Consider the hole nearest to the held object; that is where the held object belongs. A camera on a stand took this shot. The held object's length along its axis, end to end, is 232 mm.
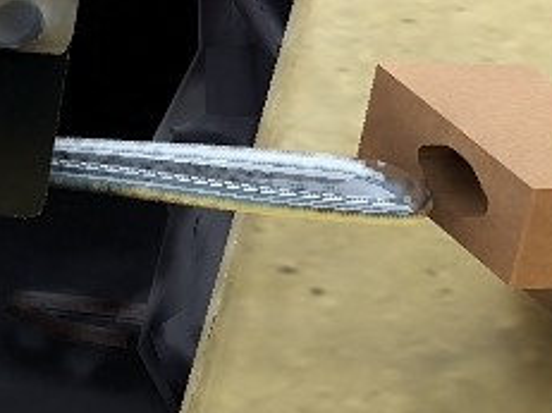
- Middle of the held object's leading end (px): (429, 196)
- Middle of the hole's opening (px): (452, 180)
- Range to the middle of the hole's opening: 52.0 cm
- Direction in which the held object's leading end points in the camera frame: [0.94, 0.09, 0.34]
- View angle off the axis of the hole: 59°
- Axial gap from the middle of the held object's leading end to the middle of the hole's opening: 3.2 mm
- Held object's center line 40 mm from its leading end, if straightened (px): (187, 194)
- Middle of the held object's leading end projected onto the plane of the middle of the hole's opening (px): (448, 196)

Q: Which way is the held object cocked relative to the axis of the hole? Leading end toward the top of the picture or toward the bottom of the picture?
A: Down

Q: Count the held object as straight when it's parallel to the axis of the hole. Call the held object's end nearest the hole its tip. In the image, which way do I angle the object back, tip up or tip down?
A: Tip up

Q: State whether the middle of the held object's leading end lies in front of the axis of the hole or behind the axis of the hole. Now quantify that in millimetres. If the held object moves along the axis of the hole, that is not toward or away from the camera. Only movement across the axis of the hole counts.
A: Behind, 1.2 mm

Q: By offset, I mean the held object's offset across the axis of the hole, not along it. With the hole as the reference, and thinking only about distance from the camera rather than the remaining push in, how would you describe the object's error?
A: Further from the camera than the target

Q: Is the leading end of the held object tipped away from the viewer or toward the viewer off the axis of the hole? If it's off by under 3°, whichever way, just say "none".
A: Toward
